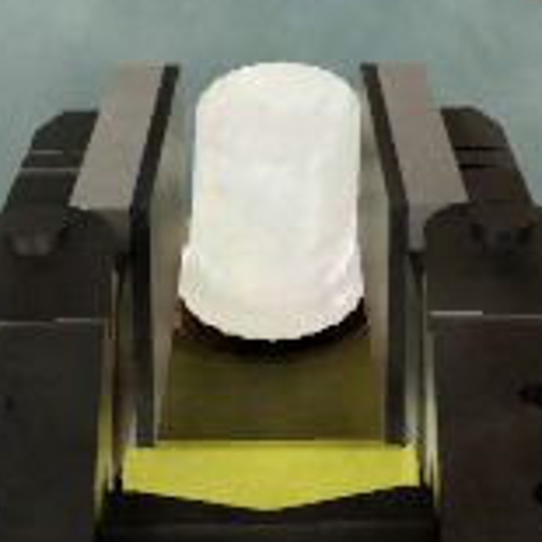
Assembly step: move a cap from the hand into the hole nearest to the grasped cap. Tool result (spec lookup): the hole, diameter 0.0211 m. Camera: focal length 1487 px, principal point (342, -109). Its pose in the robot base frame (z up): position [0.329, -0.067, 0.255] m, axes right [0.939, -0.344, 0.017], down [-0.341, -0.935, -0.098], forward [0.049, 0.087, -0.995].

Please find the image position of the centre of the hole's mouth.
(274, 309)
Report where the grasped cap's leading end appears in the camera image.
(271, 286)
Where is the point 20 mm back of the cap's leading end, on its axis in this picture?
(272, 119)
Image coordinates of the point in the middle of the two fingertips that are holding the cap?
(271, 177)
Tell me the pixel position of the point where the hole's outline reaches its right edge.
(373, 300)
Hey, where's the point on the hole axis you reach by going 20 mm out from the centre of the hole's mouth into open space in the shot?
(261, 133)
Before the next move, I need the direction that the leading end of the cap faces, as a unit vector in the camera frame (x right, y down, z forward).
[-0.02, 0.94, 0.35]
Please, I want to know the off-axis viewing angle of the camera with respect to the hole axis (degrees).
64°
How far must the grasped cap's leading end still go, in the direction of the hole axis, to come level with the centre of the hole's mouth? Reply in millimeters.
4 mm
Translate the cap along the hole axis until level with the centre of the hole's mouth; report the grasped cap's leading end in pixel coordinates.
(274, 323)
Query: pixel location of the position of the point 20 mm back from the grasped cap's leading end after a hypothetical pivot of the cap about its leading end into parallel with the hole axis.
(258, 104)
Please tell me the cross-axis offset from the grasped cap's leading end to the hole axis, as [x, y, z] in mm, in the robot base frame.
[0.2, 0.8, -3.0]
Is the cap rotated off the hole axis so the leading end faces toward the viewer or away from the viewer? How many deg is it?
away, 11°
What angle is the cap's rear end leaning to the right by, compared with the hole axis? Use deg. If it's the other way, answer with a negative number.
4
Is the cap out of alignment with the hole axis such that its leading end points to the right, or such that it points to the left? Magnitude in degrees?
left, 4°
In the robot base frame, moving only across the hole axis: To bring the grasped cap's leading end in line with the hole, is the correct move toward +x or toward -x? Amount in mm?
0 mm
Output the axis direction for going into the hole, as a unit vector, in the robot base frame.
[-0.27, -0.92, -0.27]
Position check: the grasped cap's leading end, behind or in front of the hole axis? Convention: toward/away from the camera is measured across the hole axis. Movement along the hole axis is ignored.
in front
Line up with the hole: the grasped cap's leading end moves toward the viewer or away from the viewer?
away
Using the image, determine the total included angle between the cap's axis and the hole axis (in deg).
11°
